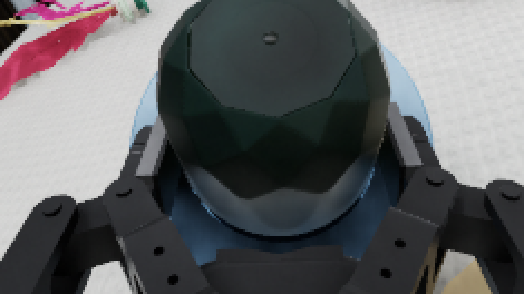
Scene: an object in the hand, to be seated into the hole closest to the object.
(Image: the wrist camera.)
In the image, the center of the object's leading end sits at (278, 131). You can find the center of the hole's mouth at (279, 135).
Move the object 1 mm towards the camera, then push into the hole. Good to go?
Not yet. Tilt the object's tail end 6° towards the camera, pivoting on its leading end. Then make that move, and slide it straight in.
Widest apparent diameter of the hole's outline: 196 px
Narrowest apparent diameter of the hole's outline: 193 px
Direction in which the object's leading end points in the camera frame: [0.05, 0.55, 0.83]
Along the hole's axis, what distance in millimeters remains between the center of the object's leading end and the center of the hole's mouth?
Can't tell exactly from this far: about 0 to 13 mm. A closer look would help.
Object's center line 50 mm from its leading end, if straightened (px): (272, 83)
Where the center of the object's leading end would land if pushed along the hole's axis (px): (278, 133)
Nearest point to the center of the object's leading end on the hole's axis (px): (278, 133)
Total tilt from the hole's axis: 6°
